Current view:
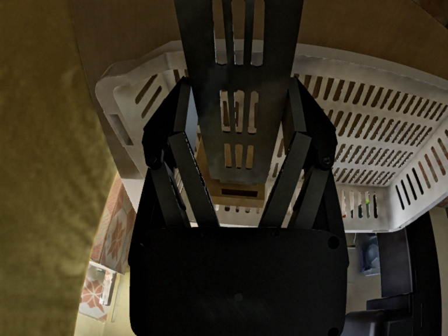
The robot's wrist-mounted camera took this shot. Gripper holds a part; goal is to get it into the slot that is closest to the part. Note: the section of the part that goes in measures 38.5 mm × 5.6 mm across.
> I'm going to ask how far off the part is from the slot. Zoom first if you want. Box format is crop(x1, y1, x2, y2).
crop(160, 30, 350, 220)
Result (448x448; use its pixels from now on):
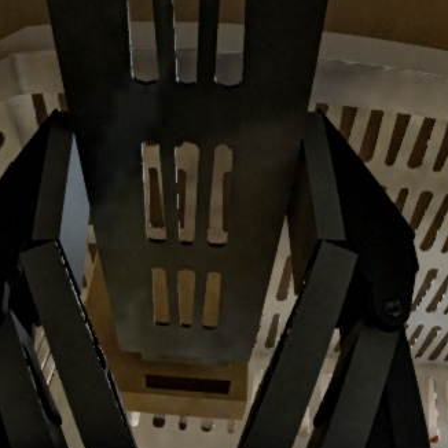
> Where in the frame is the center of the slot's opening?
(187, 384)
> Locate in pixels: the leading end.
(186, 357)
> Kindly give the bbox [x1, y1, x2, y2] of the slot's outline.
[143, 374, 230, 394]
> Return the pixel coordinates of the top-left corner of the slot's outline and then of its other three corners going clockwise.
(144, 374), (230, 380), (229, 394), (143, 387)
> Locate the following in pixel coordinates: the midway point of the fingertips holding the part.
(187, 136)
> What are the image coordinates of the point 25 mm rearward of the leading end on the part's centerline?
(187, 330)
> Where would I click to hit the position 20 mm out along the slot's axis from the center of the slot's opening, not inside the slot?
(187, 362)
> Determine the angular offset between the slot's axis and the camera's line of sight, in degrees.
27.1
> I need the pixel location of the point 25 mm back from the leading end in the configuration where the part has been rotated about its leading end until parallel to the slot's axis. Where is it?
(187, 326)
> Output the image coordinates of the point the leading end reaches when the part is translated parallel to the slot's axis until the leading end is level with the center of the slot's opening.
(186, 374)
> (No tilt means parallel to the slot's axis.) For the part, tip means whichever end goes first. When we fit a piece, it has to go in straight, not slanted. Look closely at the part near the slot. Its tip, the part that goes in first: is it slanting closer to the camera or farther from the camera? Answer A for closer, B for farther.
B
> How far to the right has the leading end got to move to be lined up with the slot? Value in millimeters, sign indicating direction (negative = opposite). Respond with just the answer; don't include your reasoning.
0.4
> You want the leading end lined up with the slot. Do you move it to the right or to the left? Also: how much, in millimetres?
0.4 mm right
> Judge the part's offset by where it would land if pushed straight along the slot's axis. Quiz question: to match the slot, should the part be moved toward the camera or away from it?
Toward it
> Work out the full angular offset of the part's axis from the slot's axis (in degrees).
4.5
